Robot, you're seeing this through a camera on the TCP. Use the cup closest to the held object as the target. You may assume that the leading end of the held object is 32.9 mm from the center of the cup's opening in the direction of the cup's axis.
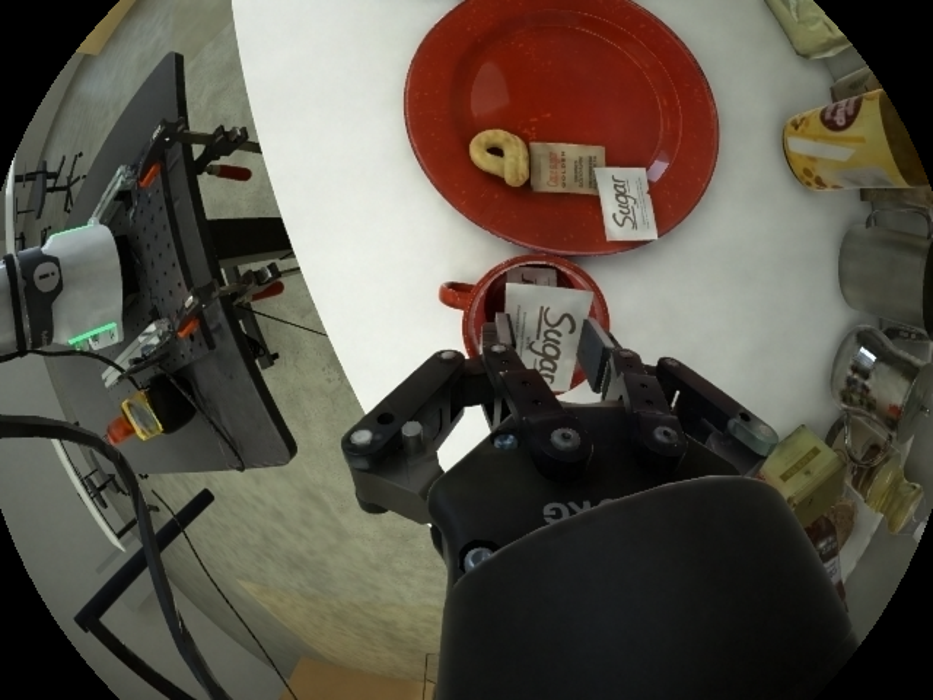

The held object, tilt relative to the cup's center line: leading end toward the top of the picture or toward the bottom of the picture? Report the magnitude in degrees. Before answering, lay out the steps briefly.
Leading end at [540, 344]
10 mm back along its center line: [541, 355]
If it were straight, that would be at [541, 350]
The difference has a component of 5.2 px toward the bottom of the picture
At about 1.99 px/mm, that's 5.2 / 1.99 = 2.6 mm
Its rear end leans asin(2.6 / 10) = 15° that way, so its leading end points toward the top of the picture
So: Up, 15°
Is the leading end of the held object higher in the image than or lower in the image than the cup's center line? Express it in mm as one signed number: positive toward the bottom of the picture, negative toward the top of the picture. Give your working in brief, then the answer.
Leading end at [540, 344], cup at [536, 330]
Gap along the axis ≈ 32.9 mm
Pushed straight in, it lands at [537, 327]
Its miss has a component of 3.0 px toward the top of the picture
Scale that way ≈ 1.62 px/mm
Offset = 3.0 / 1.62 = 1.9 mm
So: -1.9
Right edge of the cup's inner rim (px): [604, 334]
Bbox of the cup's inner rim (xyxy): [468, 260, 604, 394]
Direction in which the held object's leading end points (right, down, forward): [0.12, -0.55, 0.83]
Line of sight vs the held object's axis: 33°
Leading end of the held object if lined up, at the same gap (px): [539, 347]
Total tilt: 15°
